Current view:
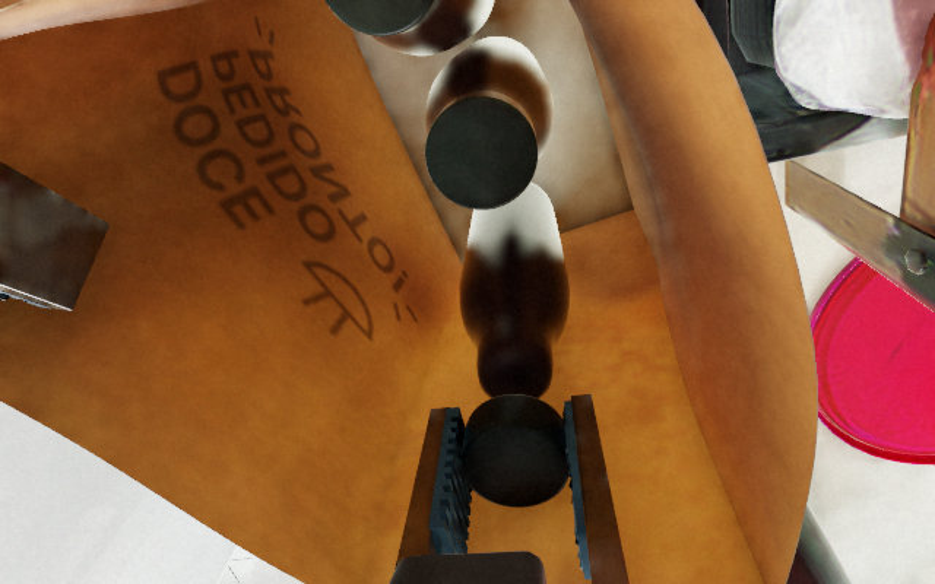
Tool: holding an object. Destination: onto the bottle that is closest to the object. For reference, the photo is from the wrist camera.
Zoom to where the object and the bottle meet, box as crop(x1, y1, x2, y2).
crop(430, 300, 610, 480)
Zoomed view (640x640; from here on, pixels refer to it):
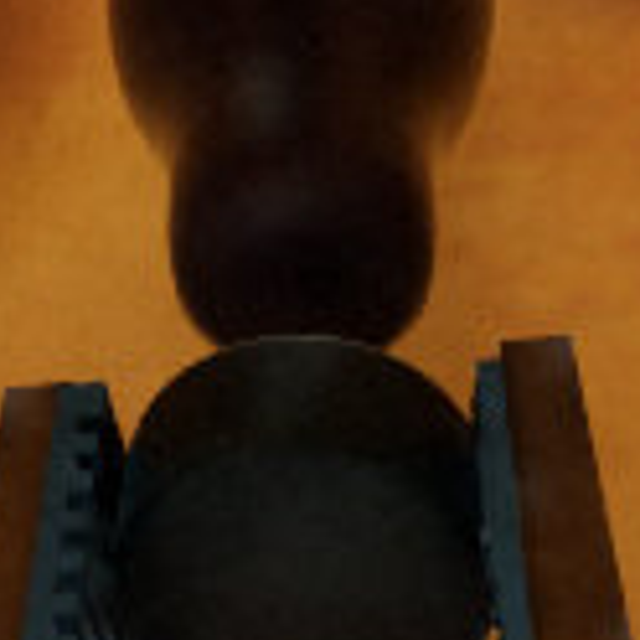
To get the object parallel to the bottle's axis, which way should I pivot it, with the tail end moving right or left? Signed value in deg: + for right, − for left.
+1.6
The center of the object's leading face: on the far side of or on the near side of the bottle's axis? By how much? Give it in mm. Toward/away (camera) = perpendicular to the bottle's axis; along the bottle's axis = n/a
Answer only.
4.5 mm to the far side
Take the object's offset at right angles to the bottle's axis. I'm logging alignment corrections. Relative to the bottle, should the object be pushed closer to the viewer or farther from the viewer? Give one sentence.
It should be pushed closer to the viewer.
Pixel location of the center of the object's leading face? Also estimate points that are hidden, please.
(305, 477)
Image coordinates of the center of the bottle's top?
(302, 293)
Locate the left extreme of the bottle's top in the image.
(191, 293)
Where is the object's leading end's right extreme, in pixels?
(488, 482)
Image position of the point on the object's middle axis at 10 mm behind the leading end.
(303, 558)
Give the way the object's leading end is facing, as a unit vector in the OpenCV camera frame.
[0.10, -0.44, 0.89]
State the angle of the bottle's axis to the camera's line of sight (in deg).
36.0
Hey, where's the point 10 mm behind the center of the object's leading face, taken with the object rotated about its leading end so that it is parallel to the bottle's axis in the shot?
(306, 559)
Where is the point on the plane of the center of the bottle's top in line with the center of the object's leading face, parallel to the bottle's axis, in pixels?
(303, 330)
